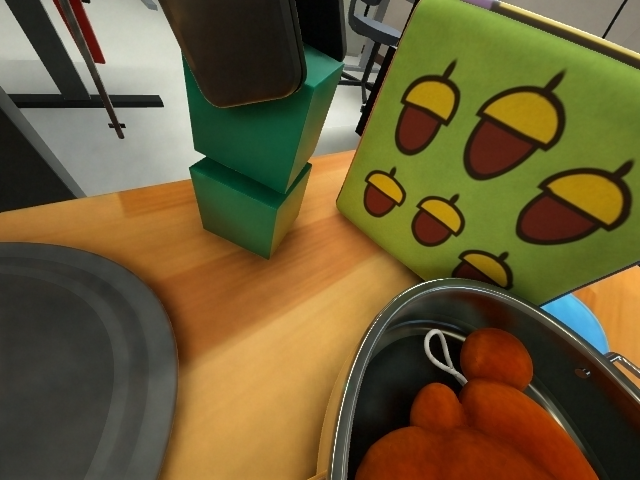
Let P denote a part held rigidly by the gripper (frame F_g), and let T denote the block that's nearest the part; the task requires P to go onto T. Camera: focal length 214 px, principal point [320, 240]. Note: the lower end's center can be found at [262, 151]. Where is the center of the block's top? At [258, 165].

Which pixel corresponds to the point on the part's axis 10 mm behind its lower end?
[266, 123]
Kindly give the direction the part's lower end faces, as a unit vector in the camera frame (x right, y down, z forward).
[-0.33, 0.56, 0.76]
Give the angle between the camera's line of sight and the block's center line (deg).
54
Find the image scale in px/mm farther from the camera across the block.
1.8
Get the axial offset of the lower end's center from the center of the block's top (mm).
2.7
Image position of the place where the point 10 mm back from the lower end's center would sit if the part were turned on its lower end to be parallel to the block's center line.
[264, 122]
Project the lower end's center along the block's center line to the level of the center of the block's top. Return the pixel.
[262, 158]
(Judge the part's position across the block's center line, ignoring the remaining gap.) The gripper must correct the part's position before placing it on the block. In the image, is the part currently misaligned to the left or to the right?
To the right
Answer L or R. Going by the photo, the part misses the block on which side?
R
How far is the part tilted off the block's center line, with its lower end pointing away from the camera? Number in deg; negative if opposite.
1
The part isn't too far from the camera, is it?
Yes, it is.
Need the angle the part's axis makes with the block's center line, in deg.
4
